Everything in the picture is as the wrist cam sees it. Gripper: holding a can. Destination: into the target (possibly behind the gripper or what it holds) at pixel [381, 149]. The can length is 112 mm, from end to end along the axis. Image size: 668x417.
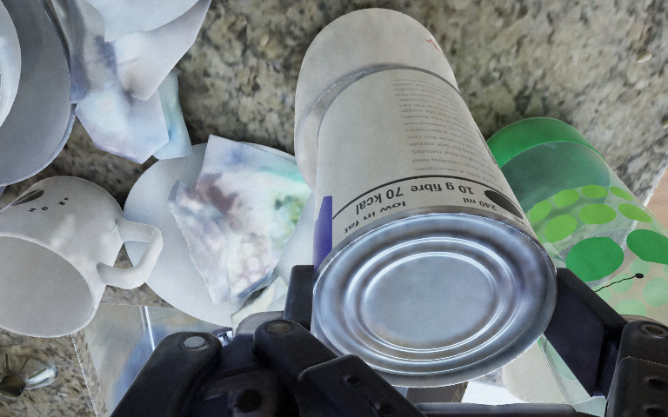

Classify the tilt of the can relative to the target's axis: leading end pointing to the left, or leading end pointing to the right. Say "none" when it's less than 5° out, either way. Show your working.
Leading end at (394, 141)
50 mm back along its center line: (406, 198)
If it were straight, that would be at (405, 196)
The difference has a component of 1.3 px to the right
At about 2.5 px/mm, that's 1.3 / 2.5 = 0.5 mm
Its back end leans asin(0.5 / 50) = 1° that way, so its leading end points to the left
Answer: none
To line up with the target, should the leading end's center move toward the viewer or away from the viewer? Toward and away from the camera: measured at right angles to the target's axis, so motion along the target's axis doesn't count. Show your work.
Leading end at (394, 141), target at (381, 149)
Gap along the axis ≈ 6.3 mm
Pushed straight in, it lands at (393, 135)
Its miss has a component of 11.9 px toward the viewer
Scale that way ≈ 1.79 px/mm
Offset = 11.9 / 1.79 = 6.6 mm
Answer: away
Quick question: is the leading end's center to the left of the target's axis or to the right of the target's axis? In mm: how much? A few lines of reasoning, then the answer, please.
Leading end at (394, 141), target at (381, 149)
Gap along the axis ≈ 6.3 mm
Pushed straight in, it lands at (393, 135)
Its miss has a component of 13.7 px to the right
Scale that way ≈ 2.01 px/mm
Offset = 13.7 / 2.01 = 6.8 mm
Answer: 6.8 mm right
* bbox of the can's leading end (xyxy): [317, 65, 472, 204]
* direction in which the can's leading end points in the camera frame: [0.00, -0.57, 0.82]
